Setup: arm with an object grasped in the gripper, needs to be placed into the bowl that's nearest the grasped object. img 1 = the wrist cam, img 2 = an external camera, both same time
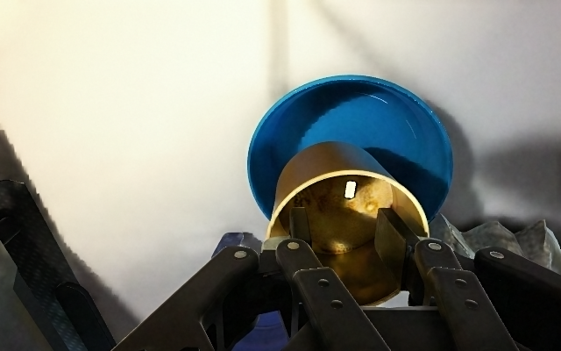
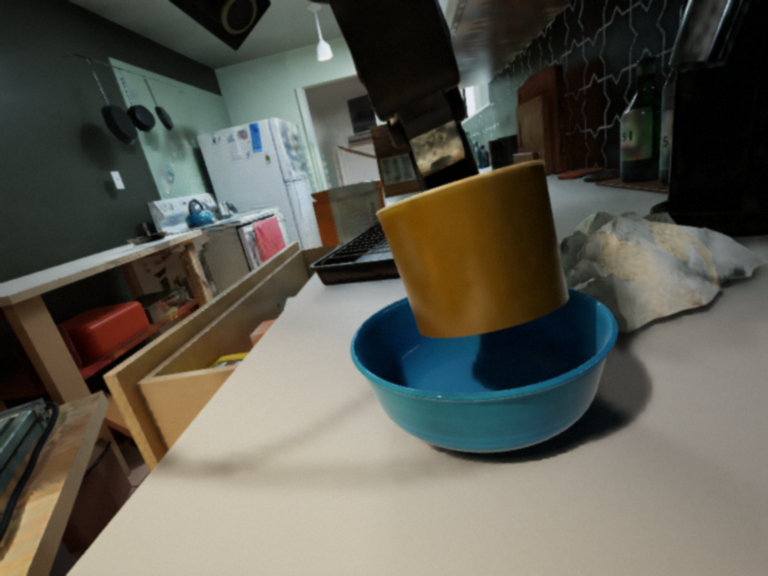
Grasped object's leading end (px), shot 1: (330, 195)
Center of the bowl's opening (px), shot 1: (344, 177)
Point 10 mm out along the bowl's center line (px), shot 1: (344, 186)
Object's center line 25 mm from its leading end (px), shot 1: (336, 215)
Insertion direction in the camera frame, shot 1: [0.17, -0.47, 0.86]
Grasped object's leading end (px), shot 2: (489, 311)
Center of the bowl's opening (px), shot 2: (471, 321)
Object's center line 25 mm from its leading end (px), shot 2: (475, 258)
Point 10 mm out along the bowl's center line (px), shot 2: (468, 302)
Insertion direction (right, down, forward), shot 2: [0.19, 0.93, 0.30]
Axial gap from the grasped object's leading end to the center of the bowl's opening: 6.9 mm
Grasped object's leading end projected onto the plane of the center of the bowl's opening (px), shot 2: (491, 326)
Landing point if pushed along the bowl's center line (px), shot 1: (331, 188)
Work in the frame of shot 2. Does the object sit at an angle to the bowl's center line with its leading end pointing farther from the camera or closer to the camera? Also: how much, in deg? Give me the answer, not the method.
8.9° closer
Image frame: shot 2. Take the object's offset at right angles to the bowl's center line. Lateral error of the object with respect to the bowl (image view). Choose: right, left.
Right
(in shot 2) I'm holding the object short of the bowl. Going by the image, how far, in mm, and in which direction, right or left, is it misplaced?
8.5 mm, right
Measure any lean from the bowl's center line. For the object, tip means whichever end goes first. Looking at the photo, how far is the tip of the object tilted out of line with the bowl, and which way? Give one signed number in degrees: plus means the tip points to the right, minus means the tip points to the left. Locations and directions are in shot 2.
7.1°
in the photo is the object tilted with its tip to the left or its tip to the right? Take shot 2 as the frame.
right
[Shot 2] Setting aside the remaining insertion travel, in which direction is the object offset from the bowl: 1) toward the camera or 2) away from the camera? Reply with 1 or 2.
1
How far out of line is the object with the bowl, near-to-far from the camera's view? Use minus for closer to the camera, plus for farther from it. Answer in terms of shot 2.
-6.9 mm
